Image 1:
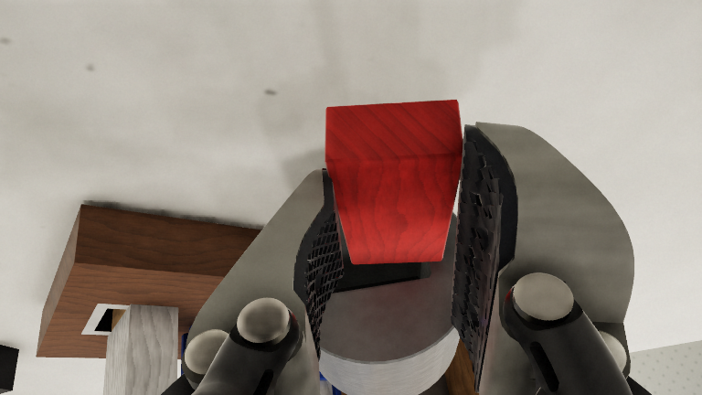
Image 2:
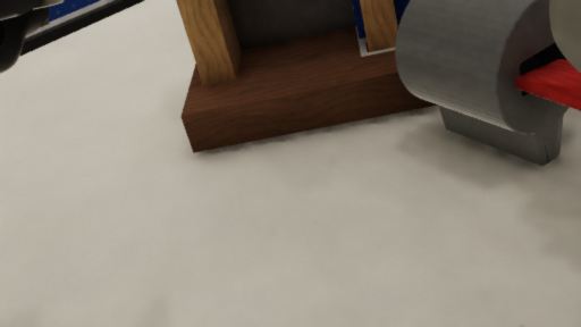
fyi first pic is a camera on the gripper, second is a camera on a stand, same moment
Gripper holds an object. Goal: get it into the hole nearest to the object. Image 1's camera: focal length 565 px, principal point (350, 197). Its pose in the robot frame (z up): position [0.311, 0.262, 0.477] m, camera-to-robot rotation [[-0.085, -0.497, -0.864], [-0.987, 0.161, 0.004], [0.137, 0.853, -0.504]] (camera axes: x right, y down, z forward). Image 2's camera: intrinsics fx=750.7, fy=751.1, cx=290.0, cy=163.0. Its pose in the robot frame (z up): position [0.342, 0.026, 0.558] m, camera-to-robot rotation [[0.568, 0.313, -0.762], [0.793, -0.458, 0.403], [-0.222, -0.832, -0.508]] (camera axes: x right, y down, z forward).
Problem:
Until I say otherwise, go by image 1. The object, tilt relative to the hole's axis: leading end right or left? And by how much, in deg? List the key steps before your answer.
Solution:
Leading end at (396, 256)
50 mm back along its center line: (394, 173)
If it were straight, that would be at (393, 168)
The difference has a component of 0.4 px right
At about 4.31 px/mm, that's 0.4 / 4.31 = 0.1 mm
Its rear end leans asin(0.1 / 50) = 0° that way
=> 0°

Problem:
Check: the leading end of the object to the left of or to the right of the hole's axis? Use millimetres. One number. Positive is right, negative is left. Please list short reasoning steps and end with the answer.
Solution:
Leading end at (396, 256), hole at (374, 262)
Gap along the axis ≈ 0.6 mm
Pushed straight in, it lands at (396, 256)
Its miss has a component of 22.7 px right
Scale that way ≈ 3.23 px/mm
Offset = 22.7 / 3.23 = 7.0 mm
=> 7.0

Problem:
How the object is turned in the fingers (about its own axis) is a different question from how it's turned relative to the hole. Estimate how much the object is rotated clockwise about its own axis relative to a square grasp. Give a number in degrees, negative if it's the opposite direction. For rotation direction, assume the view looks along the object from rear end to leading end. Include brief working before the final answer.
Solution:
Across its leading end, its midline runs from (351, 257) to (442, 254)
Square in the fingers, that would run from (351, 256) to (442, 255)
So it's rolled about 2° counterclockwise
=> -2

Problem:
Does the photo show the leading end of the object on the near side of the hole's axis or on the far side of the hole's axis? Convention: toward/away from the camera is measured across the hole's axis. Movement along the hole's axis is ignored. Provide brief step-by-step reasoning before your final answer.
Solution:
Image 1: leading end at (396, 256), hole at (374, 262)
Image 2: leading end at (537, 73), hole at (546, 64)
Let g be the gap along the axis, d the offset away from image 1's camera, and s the offset to the right in image 1
s ≈ 7.0 mm
In image 1 it looks 1.2 mm out along the axis: 0.4 g + 0.92 d - 0.05 s = 1.2
In image 2 it looks -2.7 mm out along the axis: 0.82 g + 0.26 d - 0.51 s = -2.7
Solving: g = 0.6 mm, d = 1.4 mm
=> Far side

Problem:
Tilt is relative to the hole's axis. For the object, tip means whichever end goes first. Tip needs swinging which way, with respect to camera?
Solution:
Toward the camera.

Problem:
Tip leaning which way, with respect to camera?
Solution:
Away from the camera.

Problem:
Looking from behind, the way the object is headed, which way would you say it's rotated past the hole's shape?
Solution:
Clockwise.
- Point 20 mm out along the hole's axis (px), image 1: (370, 234)
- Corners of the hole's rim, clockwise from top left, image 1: (318, 248), (422, 231), (432, 277), (324, 294)
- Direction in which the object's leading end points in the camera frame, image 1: [0.08, 0.47, 0.88]
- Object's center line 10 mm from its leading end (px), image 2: (557, 78)
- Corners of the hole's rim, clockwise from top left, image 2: (519, 64), (571, 32), (572, 65), (521, 97)
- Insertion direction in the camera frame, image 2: [-0.57, -0.31, 0.76]
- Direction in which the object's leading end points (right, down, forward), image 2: [-0.56, -0.29, 0.78]
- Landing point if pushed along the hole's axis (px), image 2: (535, 73)
